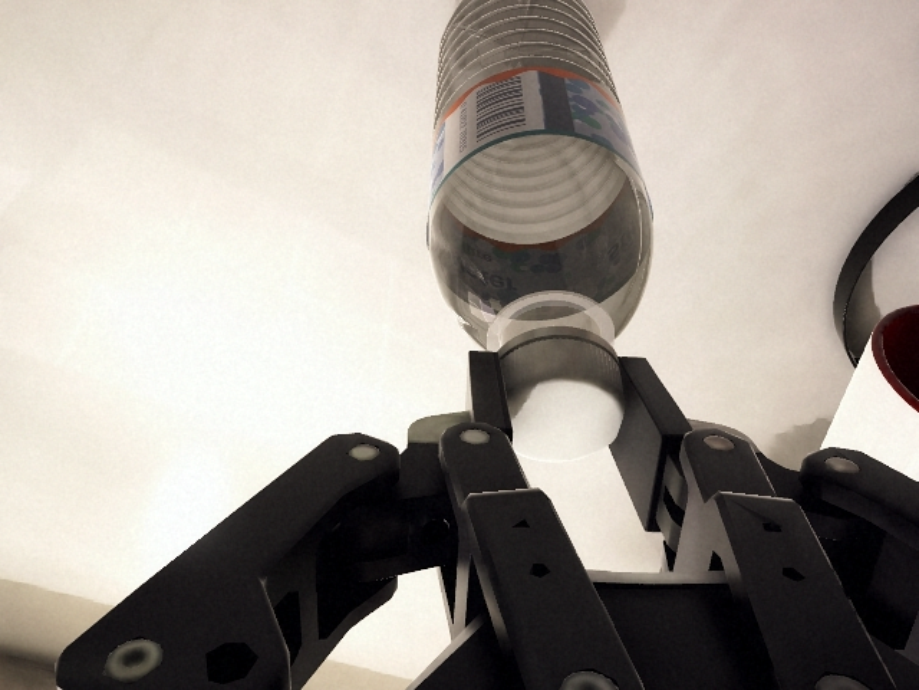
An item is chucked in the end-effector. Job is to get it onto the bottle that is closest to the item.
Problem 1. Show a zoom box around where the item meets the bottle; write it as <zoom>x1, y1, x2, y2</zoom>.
<zoom>410, 190, 660, 440</zoom>
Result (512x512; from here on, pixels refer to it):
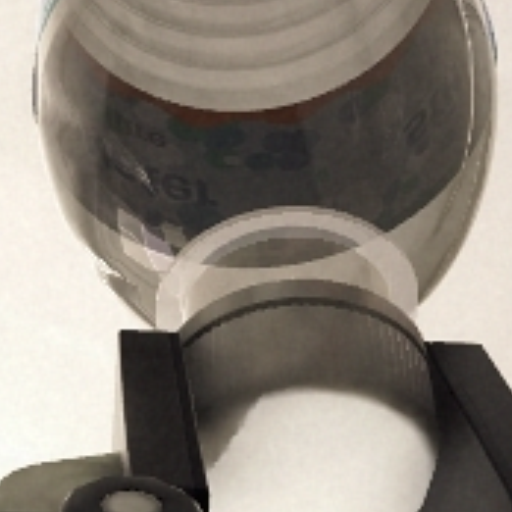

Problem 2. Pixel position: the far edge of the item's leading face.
(302, 464)

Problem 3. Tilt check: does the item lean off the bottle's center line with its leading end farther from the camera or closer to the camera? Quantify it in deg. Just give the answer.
0 degrees

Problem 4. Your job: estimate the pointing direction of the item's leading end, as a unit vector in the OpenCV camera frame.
[0.02, -0.69, 0.72]

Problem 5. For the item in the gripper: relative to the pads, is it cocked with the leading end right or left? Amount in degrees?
right, 2 degrees

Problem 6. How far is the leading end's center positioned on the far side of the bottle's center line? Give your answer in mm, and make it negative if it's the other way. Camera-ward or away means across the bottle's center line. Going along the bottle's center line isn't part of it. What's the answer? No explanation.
-4.9

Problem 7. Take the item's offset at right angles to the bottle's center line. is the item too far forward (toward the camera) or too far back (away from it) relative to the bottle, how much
too far forward, 4.9 mm

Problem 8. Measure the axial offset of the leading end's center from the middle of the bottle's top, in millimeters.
15.0 mm

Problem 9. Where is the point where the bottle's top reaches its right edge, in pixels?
(420, 301)

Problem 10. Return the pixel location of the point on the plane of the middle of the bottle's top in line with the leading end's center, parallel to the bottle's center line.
(283, 286)

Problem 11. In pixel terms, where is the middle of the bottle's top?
(286, 315)

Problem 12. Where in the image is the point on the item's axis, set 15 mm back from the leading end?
(303, 479)

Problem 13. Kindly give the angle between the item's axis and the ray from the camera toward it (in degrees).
46 degrees

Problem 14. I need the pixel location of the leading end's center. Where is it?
(293, 377)

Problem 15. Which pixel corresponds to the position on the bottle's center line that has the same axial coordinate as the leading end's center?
(296, 406)
